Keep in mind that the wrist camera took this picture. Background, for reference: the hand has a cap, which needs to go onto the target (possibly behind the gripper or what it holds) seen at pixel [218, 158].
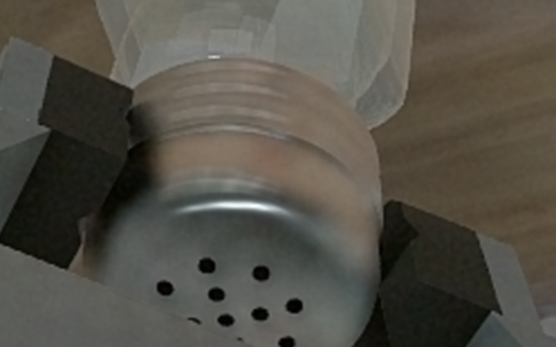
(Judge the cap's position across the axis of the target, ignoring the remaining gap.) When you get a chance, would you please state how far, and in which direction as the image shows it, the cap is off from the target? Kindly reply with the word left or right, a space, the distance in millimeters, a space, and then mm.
right 2.2 mm

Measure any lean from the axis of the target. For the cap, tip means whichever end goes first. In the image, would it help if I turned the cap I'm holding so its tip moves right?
Yes
